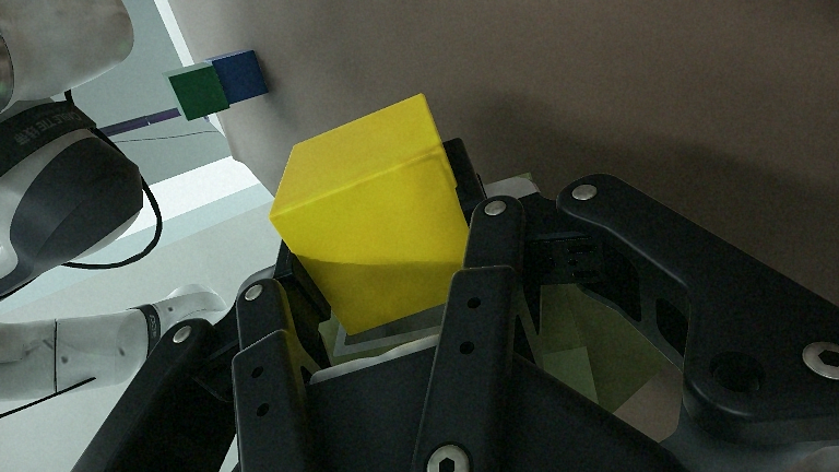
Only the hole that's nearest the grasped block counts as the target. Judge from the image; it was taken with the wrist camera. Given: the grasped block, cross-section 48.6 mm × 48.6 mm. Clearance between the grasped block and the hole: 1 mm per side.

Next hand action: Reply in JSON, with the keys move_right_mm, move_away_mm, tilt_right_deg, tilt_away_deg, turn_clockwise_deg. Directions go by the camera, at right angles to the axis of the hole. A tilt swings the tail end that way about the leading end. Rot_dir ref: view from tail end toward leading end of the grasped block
{"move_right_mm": -0.4, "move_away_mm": 0.5, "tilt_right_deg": -1, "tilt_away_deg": -3, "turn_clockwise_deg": 9}
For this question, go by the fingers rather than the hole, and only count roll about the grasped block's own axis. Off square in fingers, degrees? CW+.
-2°
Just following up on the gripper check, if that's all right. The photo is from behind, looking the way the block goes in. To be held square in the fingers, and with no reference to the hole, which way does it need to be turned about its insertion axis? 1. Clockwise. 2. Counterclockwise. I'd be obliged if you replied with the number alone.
1
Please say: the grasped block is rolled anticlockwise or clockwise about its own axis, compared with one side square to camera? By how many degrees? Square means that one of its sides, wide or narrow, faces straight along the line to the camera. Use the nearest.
clockwise, 11°
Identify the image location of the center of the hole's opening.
(417, 275)
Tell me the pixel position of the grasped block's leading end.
(413, 265)
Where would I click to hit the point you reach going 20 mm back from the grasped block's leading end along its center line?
(391, 221)
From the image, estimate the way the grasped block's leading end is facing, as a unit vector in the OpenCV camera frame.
[0.35, 0.76, 0.55]
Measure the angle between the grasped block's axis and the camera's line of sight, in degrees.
54°
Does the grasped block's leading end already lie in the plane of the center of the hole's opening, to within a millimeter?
no
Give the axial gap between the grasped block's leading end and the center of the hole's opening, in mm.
5 mm
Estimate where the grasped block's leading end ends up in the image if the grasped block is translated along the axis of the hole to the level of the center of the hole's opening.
(418, 275)
